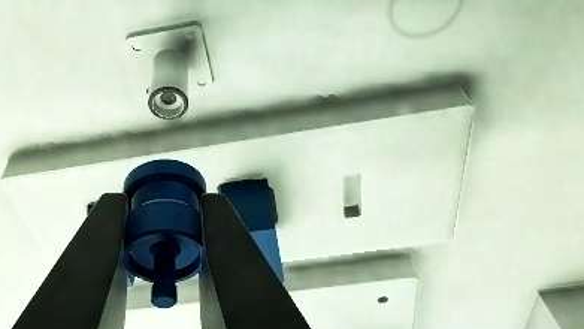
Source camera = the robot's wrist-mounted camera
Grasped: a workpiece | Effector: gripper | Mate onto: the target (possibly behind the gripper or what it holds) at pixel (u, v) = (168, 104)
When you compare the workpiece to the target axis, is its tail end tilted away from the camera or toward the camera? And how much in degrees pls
0°
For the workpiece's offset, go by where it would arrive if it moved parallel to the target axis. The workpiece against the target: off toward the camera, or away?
away
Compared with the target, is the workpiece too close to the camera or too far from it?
Too far
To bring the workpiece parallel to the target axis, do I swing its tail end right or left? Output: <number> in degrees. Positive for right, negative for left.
-1
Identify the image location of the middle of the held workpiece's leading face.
[164, 187]
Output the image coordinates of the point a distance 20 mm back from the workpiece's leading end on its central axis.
[163, 287]
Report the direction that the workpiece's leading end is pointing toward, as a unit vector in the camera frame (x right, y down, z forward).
[-0.02, -0.61, 0.79]
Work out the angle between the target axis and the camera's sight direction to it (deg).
37°
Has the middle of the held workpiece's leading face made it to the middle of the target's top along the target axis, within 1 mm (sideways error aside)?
no
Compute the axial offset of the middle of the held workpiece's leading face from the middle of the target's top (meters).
0.0200 m
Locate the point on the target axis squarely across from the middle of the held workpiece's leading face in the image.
[164, 173]
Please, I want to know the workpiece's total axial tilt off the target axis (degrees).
1°
